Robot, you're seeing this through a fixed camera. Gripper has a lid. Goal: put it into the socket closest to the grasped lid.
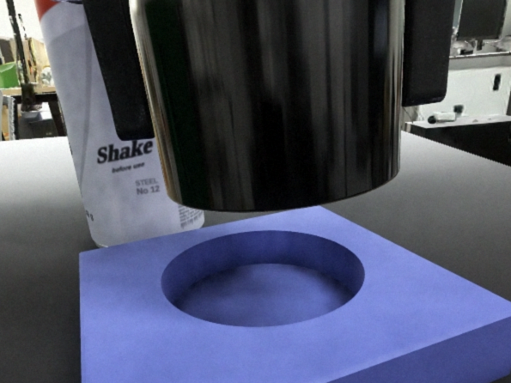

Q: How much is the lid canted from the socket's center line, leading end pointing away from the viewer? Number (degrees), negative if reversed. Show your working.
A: If it were straight, the lid would be seen about 76° from end-on
It's seen about 76° from end-on
Its tail end leans 76 - 76 = 0°
Answer: 0

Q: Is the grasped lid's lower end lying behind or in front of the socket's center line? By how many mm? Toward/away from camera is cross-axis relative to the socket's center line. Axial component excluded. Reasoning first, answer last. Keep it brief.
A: Leading end at (278, 173), socket at (261, 267)
Gap along the axis ≈ 26.8 mm
Pushed straight in, it lands at (281, 274)
Its miss has a component of 7.5 px toward the viewer
Scale that way ≈ 1.74 px/mm
Offset = 7.5 / 1.74 = 4.3 mm
Answer: In front, 4.3 mm

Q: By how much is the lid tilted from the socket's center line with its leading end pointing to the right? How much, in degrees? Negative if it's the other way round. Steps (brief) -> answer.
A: Leading end at (278, 173)
30 mm back along its center line: (265, 29)
If it were straight, that would be at (274, 28)
The difference has a component of 8.6 px to the left
At about 4.93 px/mm, that's 8.6 / 4.93 = 1.7 mm
Its tail end leans asin(1.7 / 30) = 3° that way, so its leading end points to the right
Answer: 3
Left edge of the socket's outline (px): (163, 271)
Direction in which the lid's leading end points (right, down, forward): [0.13, 0.90, 0.41]
